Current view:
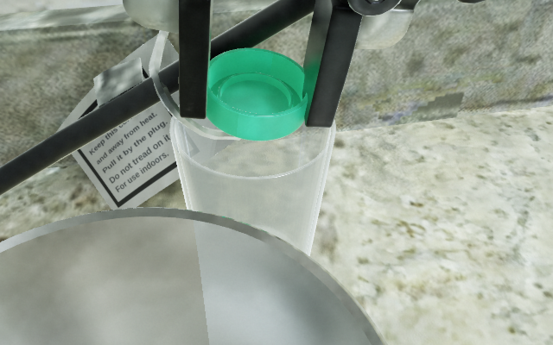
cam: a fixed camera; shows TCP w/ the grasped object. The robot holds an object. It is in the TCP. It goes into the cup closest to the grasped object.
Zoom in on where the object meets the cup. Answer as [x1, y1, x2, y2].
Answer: [50, 0, 370, 320]
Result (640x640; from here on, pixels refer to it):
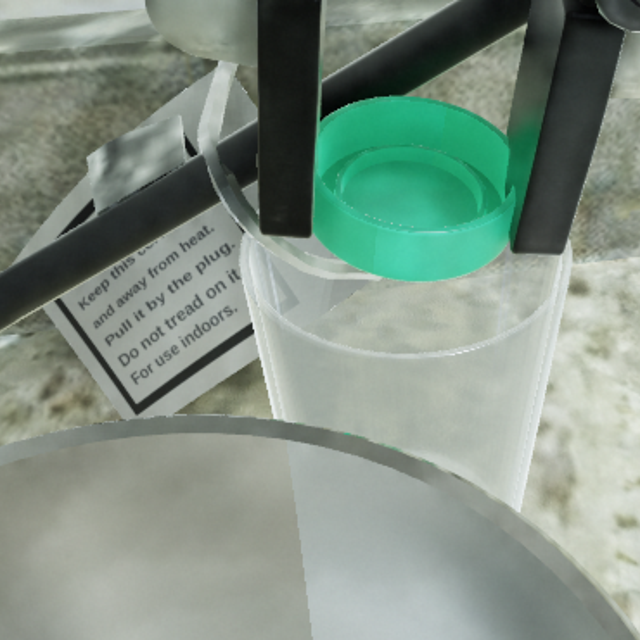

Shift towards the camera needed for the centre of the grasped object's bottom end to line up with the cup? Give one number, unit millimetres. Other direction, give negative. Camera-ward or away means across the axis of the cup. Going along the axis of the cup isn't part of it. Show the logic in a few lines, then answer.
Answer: Bottom at (409, 211), cup at (406, 244)
Gap along the axis ≈ 14.3 mm
Pushed straight in, it lands at (409, 288)
Its miss has a component of 44.0 px nearer to the camera
Scale that way ≈ 4.05 px/mm
Offset = 44.0 / 4.05 = 10.9 mm
Answer: -10.9

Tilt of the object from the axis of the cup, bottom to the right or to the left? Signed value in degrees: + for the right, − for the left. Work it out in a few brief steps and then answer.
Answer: Bottom at (409, 211)
10 mm back along its center line: (416, 155)
If it were straight, that would be at (409, 152)
The difference has a component of 7.4 px to the right
At about 7.36 px/mm, that's 7.4 / 7.36 = 1.0 mm
Its back end leans asin(1.0 / 10) = 6° that way, so its bottom points to the left
Answer: -6

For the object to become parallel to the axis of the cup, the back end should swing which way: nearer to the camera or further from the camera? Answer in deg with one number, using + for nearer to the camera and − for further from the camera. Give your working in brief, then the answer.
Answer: If it were straight, the object would be seen about 54° from end-on
It's seen about 50° from end-on
Its back end leans 54 - 50 = 4° nearer to the camera, so its bottom points further from the camera
Answer: -4

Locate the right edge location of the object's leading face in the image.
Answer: (513, 219)

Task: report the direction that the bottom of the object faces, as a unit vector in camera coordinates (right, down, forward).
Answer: [-0.13, 0.67, 0.73]
